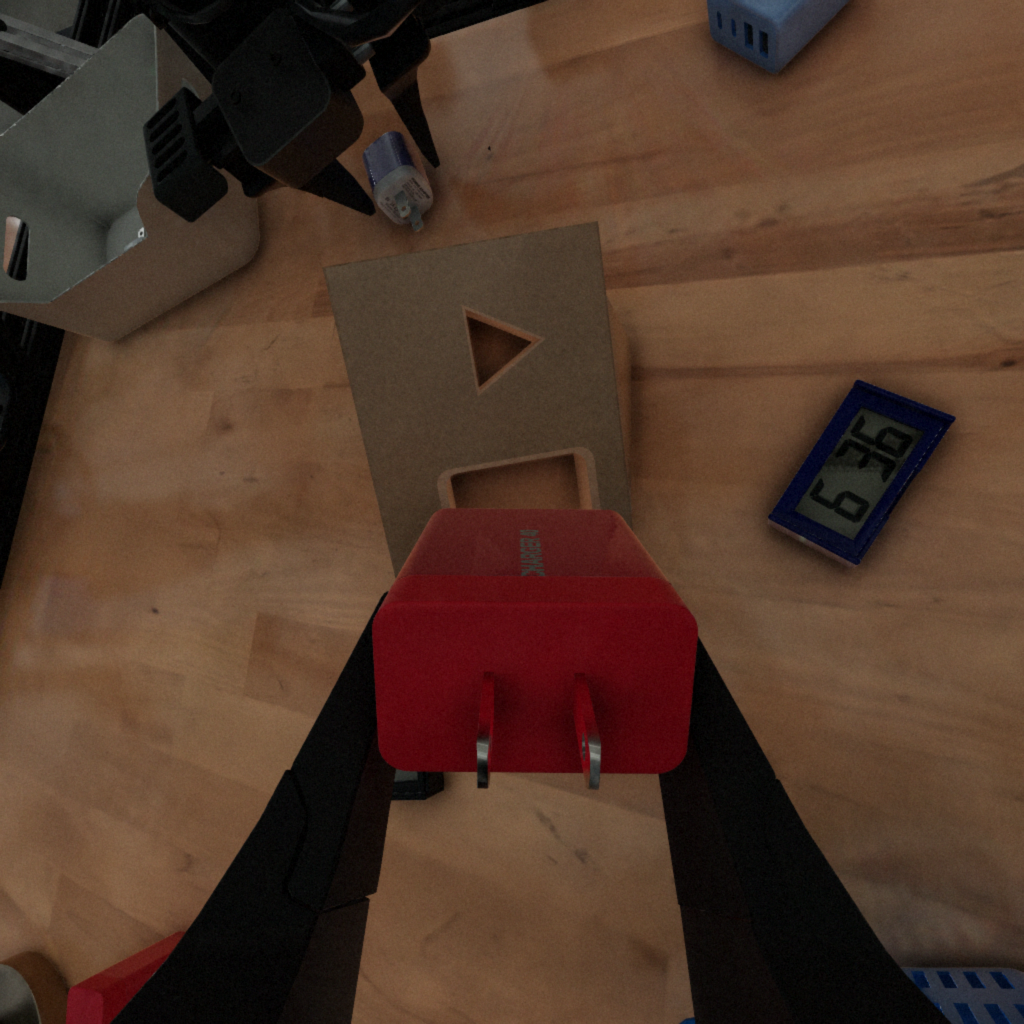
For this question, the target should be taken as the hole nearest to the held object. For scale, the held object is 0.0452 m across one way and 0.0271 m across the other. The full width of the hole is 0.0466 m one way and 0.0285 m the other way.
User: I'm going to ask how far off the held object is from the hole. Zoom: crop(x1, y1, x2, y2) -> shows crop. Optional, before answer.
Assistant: crop(300, 280, 870, 850)
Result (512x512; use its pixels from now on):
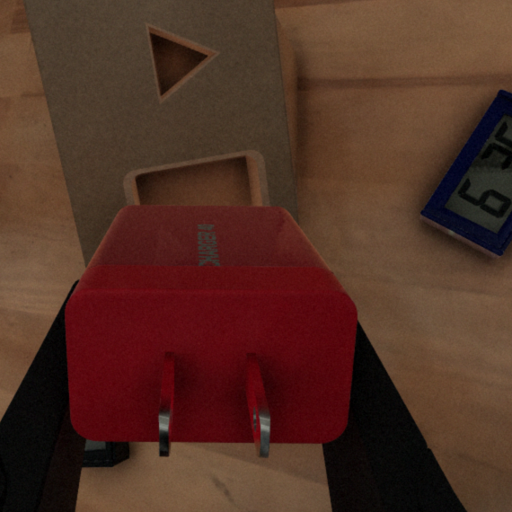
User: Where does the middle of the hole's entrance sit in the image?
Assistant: (198, 202)
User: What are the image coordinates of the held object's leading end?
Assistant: (203, 254)
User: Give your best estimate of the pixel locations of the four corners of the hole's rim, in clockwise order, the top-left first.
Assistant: (129, 175), (255, 153), (265, 227), (143, 249)
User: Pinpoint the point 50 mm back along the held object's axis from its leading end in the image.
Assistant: (209, 353)
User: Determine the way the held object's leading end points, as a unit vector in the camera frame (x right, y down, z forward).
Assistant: [0.00, -0.24, 0.97]
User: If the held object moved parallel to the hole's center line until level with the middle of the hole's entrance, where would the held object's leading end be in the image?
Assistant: (189, 201)
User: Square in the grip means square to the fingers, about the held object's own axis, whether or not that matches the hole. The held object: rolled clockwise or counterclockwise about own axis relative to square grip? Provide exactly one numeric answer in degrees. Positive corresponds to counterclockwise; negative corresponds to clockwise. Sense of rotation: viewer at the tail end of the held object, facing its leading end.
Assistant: 0.6
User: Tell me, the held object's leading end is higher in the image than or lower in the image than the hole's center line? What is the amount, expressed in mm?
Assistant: Higher, 0.2 mm
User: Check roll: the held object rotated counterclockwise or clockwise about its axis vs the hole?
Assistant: Clockwise
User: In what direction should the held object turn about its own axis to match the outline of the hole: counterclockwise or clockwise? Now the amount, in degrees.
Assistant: Counterclockwise, 9.9°
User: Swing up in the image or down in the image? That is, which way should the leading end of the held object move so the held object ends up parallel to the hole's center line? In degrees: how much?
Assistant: Up, 0.8°
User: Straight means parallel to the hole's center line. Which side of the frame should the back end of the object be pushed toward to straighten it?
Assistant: Right
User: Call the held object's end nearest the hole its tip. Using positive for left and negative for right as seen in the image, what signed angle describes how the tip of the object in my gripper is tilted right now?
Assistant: -4.1°
